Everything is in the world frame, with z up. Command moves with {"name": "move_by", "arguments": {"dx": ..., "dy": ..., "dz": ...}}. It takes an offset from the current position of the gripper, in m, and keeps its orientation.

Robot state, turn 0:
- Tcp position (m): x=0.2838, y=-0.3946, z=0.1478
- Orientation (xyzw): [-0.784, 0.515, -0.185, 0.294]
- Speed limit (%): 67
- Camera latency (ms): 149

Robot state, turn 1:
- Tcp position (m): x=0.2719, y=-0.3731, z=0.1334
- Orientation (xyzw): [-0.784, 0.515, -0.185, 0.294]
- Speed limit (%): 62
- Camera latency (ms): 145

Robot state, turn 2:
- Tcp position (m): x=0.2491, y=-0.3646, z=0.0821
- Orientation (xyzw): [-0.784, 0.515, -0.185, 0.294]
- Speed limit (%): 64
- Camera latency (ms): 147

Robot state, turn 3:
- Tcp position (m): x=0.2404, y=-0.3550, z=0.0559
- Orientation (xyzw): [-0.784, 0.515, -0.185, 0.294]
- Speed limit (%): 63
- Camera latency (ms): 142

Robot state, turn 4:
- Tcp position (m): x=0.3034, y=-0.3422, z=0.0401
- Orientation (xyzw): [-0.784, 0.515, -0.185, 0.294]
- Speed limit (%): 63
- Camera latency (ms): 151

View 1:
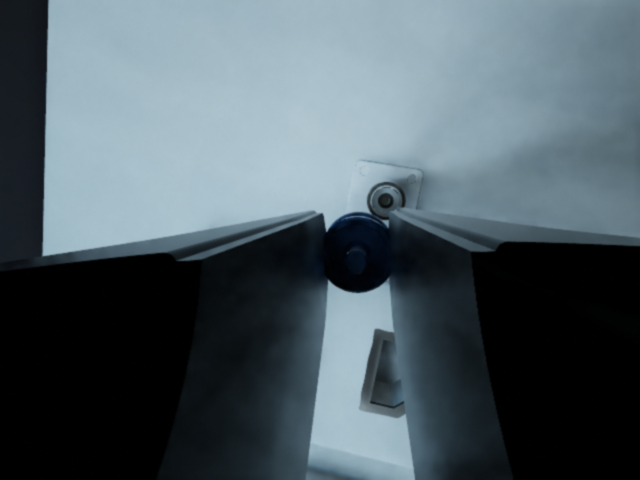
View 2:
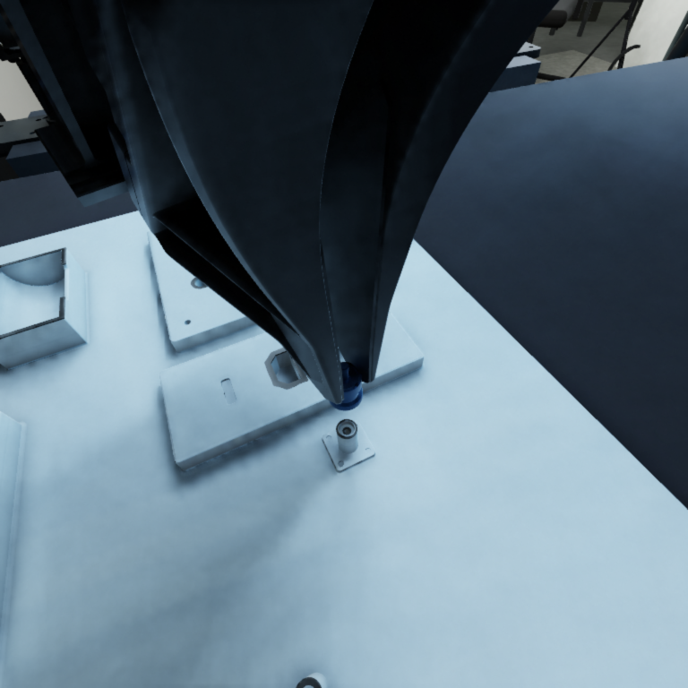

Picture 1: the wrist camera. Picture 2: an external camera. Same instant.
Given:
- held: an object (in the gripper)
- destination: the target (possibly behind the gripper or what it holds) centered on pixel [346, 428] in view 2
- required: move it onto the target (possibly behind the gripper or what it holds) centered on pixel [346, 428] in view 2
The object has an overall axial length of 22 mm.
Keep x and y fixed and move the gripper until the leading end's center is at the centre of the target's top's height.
{"name": "move_by", "arguments": {"dx": 0.0000, "dy": 0.0000, "dz": -0.0076}}
